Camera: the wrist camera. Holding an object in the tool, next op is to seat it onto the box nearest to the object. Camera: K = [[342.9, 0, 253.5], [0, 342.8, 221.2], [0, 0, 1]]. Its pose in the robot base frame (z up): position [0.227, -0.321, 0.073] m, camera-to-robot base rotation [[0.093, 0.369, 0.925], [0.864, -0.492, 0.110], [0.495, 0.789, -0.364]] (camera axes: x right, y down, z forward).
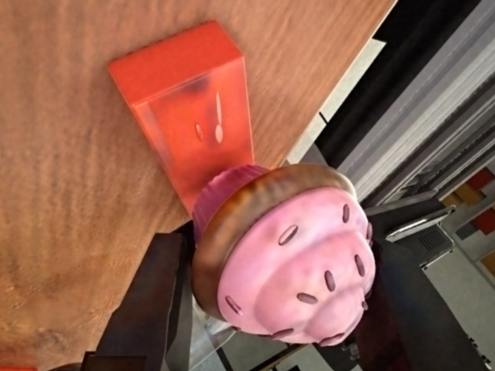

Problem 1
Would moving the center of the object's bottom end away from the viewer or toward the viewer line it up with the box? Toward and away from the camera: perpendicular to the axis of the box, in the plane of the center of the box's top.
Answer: away

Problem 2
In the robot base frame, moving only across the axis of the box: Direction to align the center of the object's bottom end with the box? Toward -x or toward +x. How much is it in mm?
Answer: 2.5 mm +x

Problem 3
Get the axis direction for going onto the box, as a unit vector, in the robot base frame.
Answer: [0.00, 0.00, -1.00]

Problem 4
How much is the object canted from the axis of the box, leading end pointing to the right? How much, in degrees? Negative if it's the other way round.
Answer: -8

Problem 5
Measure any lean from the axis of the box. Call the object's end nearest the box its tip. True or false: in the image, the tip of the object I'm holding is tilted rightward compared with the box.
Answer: False

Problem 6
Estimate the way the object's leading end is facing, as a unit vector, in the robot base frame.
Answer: [0.33, -0.11, -0.94]

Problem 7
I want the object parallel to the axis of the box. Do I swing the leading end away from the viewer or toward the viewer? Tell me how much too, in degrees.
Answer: 18° toward

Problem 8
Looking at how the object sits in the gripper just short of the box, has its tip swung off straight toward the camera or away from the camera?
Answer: Its tip has swung 18° away from the camera.

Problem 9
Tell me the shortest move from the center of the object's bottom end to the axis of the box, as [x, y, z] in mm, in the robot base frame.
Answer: [2.5, 0.0, 0.0]
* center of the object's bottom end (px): (234, 206)
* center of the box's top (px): (220, 184)
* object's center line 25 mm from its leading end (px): (279, 255)
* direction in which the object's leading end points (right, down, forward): [-0.53, -0.57, 0.63]
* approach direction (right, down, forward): [-0.50, -0.79, 0.36]
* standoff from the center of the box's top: 10.7 mm
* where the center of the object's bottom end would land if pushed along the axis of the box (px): (218, 181)
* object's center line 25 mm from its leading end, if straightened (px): (274, 272)
